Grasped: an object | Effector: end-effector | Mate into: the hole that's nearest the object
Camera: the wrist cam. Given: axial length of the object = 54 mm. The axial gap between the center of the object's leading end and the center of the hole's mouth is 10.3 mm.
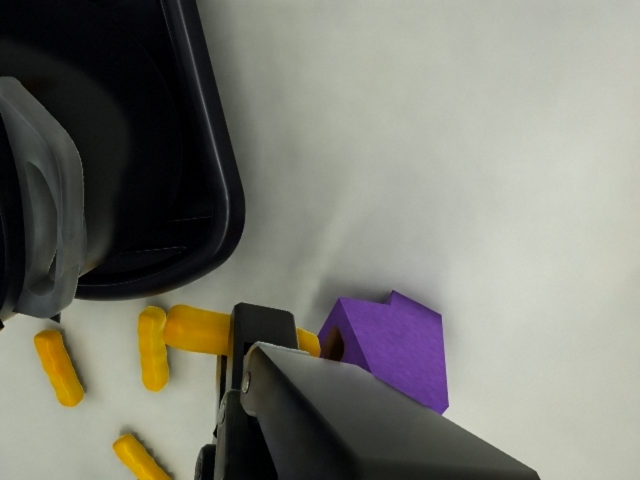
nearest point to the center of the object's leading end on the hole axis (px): [309, 346]
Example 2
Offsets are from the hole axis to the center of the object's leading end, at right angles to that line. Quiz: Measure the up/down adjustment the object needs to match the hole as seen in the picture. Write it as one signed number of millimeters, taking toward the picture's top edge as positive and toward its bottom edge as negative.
+2.0 mm
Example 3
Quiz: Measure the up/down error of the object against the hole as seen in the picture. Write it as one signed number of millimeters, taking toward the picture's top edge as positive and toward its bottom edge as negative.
-2.0 mm
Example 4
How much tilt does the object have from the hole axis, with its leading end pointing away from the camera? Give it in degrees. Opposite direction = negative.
-5
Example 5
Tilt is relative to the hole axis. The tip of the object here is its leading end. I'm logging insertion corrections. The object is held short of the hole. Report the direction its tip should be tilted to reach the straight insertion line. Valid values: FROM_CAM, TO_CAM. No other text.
FROM_CAM
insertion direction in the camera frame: [0.88, 0.21, 0.42]
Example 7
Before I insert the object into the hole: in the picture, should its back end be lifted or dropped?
Dropped
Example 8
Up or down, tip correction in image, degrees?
Up 5°
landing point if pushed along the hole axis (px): [340, 355]
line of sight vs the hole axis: 61°
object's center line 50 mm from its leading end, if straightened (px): [176, 338]
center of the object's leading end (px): [316, 352]
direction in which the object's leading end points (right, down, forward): [0.91, 0.27, 0.33]
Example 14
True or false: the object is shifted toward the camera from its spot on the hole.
True
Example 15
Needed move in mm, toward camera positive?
-6.1 mm
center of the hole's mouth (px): [333, 349]
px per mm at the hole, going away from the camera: 1.3
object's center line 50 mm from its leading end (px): [177, 325]
